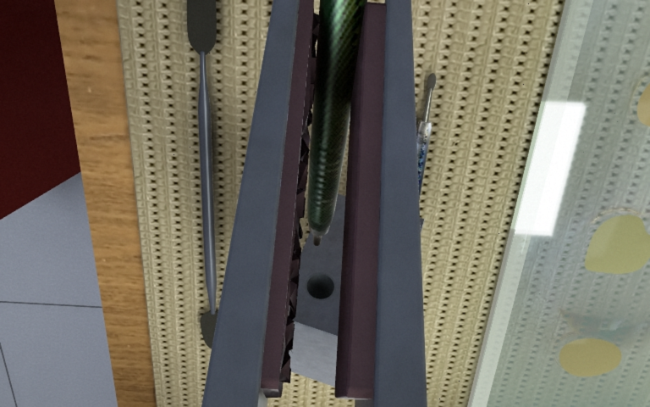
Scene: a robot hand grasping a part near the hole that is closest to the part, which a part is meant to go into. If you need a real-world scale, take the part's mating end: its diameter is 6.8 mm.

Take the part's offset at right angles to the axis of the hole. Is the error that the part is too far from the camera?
No

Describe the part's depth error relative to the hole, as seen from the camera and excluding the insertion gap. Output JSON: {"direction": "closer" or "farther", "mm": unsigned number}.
{"direction": "closer", "mm": 5.1}

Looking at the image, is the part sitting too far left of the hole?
Yes

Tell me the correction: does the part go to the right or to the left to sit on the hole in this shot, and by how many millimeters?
To the right, 1.9 millimeters

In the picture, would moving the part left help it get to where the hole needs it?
No
